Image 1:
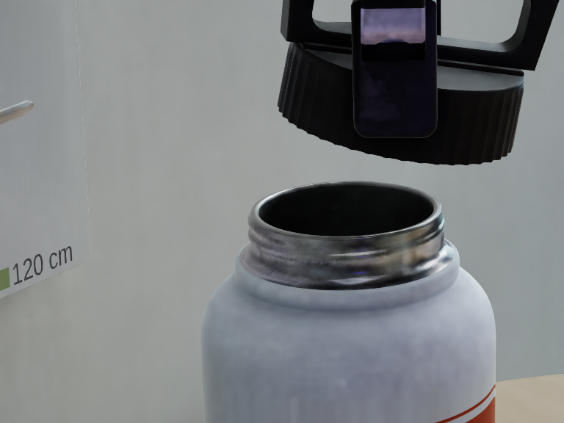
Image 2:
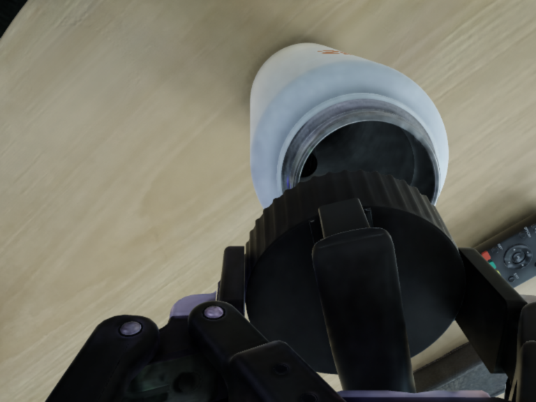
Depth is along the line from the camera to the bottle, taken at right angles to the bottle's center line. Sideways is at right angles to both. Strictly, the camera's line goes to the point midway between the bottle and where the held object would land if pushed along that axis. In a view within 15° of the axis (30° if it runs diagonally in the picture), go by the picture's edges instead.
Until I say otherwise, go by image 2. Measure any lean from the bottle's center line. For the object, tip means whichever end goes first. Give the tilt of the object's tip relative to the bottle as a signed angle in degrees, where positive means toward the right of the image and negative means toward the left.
+6°

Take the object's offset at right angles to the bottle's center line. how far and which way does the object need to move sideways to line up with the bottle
19.0 mm right

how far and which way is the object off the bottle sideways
19.0 mm left

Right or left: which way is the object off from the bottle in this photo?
It's off to the left.

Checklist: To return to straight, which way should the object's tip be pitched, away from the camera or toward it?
The tip should be pitched 10° away from the camera.

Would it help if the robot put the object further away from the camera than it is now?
No

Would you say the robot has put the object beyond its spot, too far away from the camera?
Yes
